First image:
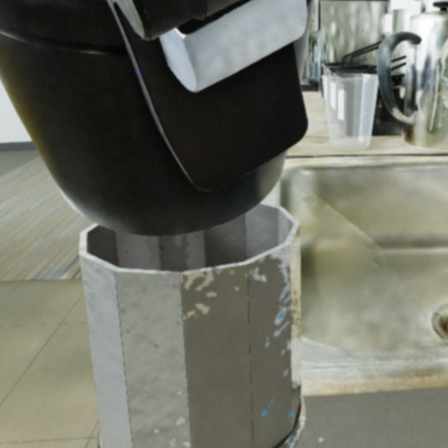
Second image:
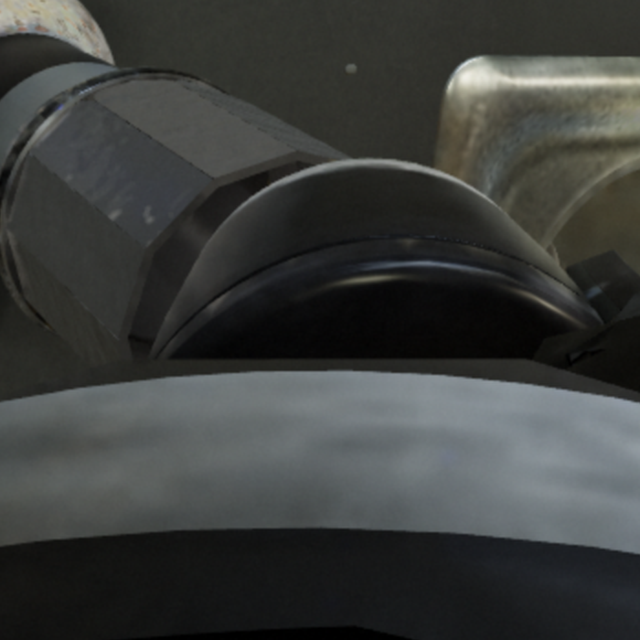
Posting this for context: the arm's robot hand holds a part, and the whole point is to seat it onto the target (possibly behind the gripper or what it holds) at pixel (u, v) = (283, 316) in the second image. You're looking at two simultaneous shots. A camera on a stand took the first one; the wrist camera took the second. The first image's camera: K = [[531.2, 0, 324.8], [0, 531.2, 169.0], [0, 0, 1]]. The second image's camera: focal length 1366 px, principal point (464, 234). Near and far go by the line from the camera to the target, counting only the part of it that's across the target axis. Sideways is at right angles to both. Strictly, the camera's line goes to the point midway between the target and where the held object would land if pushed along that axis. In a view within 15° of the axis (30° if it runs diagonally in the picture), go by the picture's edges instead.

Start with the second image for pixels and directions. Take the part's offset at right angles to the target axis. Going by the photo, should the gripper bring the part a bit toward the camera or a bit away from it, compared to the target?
A bit toward the camera, 1 mm.
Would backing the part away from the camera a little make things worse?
Yes
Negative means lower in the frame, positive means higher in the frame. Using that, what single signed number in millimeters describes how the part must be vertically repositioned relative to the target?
-5 mm
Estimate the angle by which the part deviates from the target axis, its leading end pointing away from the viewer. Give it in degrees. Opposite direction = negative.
22
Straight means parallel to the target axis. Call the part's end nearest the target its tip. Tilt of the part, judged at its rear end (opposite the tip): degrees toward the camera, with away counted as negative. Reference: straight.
22°
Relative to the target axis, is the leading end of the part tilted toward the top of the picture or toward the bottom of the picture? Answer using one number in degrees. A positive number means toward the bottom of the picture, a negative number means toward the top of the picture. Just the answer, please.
-18
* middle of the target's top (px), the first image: (192, 227)
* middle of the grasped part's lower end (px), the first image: (176, 156)
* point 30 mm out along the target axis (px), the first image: (184, 97)
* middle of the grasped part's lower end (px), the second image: (367, 333)
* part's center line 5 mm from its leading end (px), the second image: (369, 348)
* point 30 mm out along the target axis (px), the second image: (394, 400)
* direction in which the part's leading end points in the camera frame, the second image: [-0.12, -0.33, 0.93]
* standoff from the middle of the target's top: 16 mm
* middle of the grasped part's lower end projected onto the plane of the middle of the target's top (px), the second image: (309, 292)
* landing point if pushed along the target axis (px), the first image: (180, 222)
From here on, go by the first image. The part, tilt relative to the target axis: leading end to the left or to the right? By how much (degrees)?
2° right
